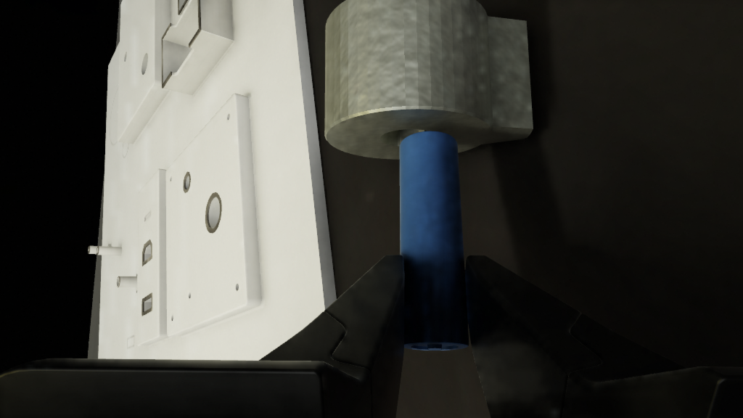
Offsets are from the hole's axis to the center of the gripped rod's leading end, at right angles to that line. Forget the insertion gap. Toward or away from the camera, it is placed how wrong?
Too much toward the camera
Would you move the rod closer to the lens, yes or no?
No
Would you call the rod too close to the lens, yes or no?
Yes
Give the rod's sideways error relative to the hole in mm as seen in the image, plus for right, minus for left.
+5.2 mm
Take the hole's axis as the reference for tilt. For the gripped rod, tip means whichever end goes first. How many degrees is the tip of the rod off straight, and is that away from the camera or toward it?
13°, away from the camera
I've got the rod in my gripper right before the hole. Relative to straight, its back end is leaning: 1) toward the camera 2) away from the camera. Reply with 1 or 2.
1
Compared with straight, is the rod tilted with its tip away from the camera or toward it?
It's tilted with its tip away from the camera.
